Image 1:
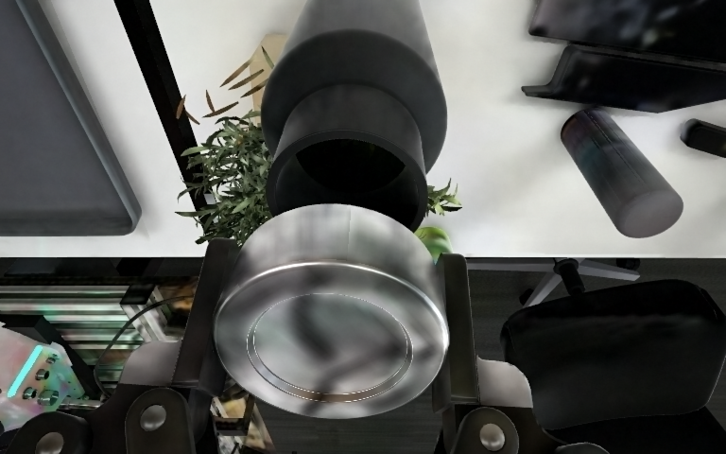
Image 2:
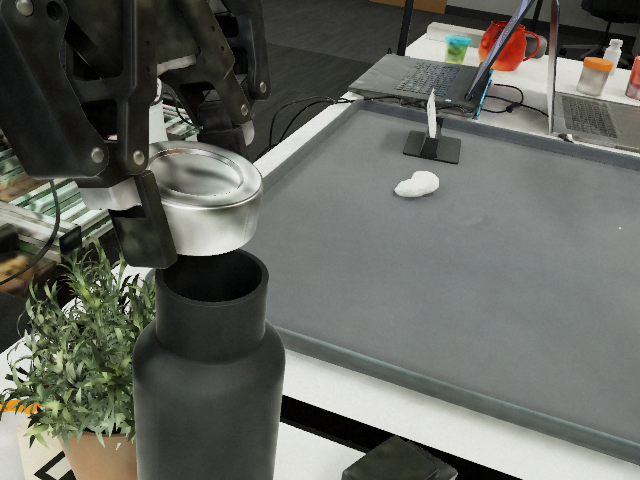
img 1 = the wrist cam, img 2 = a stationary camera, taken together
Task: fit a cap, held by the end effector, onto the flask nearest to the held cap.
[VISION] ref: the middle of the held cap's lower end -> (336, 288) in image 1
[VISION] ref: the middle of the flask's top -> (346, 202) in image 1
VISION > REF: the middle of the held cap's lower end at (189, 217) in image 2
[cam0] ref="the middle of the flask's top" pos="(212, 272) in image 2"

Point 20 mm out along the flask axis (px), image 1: (342, 249)
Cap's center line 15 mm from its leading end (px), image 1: (332, 329)
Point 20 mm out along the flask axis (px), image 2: (213, 232)
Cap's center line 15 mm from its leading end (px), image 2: (193, 186)
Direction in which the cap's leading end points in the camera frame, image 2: [-0.22, 0.82, 0.53]
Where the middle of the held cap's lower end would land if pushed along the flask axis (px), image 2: (189, 262)
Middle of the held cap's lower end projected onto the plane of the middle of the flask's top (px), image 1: (342, 234)
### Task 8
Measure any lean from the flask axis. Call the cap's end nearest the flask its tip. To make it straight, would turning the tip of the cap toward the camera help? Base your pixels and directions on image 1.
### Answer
Yes
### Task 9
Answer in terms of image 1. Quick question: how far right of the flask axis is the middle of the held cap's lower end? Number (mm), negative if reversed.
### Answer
-0.4
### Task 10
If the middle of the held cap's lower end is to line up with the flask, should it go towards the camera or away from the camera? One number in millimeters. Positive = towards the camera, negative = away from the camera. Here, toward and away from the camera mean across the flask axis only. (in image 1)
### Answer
13.1
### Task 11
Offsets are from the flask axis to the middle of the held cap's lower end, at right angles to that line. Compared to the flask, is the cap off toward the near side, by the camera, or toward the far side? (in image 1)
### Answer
Toward the far side, 13.1 mm.
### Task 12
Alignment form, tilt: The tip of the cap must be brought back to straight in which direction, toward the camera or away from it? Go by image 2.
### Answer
The tip must be brought back 4° toward the camera.
